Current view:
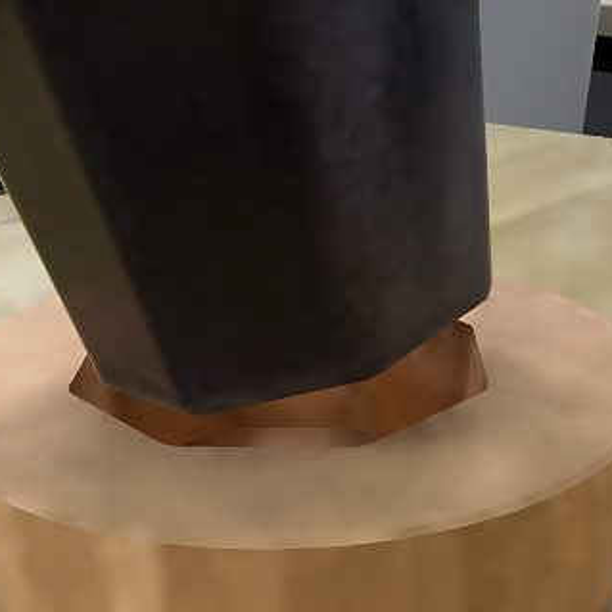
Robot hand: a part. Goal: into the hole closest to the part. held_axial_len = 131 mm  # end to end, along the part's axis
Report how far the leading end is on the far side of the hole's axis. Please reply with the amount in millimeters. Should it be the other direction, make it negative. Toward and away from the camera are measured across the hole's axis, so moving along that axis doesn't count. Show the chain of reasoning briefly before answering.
Leading end at [292, 314], hole at [277, 356]
Gap along the axis ≈ 7.8 mm
Pushed straight in, it lands at [292, 369]
Its miss has a component of 13.6 px towards the camera
Scale that way ≈ 2.81 px/mm
Offset = 13.6 / 2.81 = 4.8 mm
Final answer: -4.8

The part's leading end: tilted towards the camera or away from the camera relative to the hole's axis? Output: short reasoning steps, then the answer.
If it were straight, the part would be seen about 70° from end-on
It's seen about 68° from end-on
Its tail end leans 70 - 68 = 2° towards the camera, so its leading end points away from the camera
Final answer: away

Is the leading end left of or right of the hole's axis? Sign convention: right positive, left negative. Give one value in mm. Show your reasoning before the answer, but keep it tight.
Leading end at [292, 314], hole at [277, 356]
Gap along the axis ≈ 7.8 mm
Pushed straight in, it lands at [292, 369]
Its miss has a component of 15.3 px right
Scale that way ≈ 7.24 px/mm
Offset = 15.3 / 7.24 = 2.1 mm
Final answer: 2.1

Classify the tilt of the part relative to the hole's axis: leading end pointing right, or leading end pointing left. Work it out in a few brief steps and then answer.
Leading end at [292, 314]
30 mm back along its center line: [229, 78]
If it were straight, that would be at [289, 65]
The difference has a component of 59.8 px left
At about 8.63 px/mm, that's 59.8 / 8.63 = 6.9 mm
Its tail end leans asin(6.9 / 30) = 13° that way, so its leading end points right
Final answer: right

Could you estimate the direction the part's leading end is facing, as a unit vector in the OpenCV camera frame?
[0.29, 0.78, 0.55]

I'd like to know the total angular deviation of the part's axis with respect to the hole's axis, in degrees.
14 degrees
